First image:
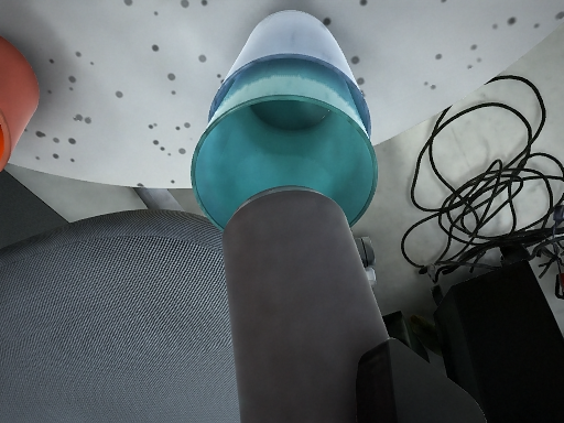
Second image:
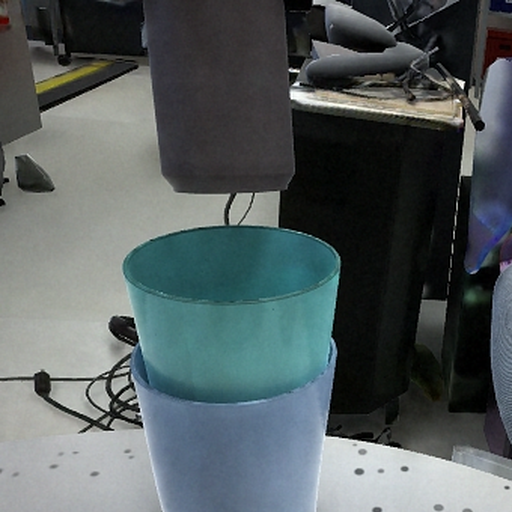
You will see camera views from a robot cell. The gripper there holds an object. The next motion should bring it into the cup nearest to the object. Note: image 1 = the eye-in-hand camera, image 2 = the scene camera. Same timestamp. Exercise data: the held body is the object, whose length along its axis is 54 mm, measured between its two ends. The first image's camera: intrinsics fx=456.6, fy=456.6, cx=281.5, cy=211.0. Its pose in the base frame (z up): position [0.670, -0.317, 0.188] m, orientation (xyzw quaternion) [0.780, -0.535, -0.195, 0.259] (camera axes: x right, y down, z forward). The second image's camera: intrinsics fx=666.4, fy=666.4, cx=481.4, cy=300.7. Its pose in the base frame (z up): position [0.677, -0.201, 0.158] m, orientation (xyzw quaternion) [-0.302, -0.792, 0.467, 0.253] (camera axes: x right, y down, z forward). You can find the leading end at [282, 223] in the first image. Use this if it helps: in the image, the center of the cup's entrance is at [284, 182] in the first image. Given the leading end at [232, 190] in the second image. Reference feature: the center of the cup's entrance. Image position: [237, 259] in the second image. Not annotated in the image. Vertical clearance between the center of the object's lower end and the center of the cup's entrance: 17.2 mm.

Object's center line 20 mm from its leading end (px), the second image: [223, 97]
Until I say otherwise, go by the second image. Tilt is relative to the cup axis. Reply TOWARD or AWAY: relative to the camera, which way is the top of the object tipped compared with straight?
AWAY
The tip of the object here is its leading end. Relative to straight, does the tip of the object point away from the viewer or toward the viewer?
toward
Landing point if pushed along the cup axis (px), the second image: [235, 260]
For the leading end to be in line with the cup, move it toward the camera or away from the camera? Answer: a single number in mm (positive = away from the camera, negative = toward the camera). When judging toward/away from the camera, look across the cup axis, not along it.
0.4
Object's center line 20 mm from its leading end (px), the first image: [299, 298]
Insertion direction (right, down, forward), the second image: [-0.12, 0.89, 0.44]
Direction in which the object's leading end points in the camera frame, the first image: [-0.17, -0.72, 0.67]
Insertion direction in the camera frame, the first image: [0.03, -0.61, 0.79]
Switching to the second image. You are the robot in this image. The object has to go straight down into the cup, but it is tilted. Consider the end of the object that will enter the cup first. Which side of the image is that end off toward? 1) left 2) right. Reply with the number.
2
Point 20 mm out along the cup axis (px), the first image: [281, 233]
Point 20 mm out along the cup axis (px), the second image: [233, 177]
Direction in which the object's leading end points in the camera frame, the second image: [0.00, 0.97, 0.23]
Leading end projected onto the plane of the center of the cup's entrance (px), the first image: [284, 181]
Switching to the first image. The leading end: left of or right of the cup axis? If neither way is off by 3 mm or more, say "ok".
ok
